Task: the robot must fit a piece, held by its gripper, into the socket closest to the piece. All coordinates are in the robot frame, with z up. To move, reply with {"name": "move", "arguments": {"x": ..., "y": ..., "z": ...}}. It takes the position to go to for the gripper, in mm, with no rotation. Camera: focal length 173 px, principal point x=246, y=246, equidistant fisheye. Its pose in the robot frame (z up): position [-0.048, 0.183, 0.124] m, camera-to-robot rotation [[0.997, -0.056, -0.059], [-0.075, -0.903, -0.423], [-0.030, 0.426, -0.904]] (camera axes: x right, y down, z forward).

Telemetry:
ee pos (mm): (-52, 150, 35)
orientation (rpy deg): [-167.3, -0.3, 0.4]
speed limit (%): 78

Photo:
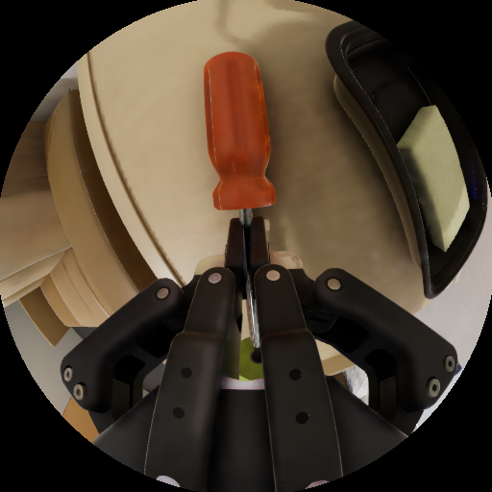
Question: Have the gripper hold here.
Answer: {"name": "move", "arguments": {"x": -52, "y": 150, "z": 35}}

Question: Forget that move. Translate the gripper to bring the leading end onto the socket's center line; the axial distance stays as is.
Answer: {"name": "move", "arguments": {"x": -52, "y": 150, "z": 37}}
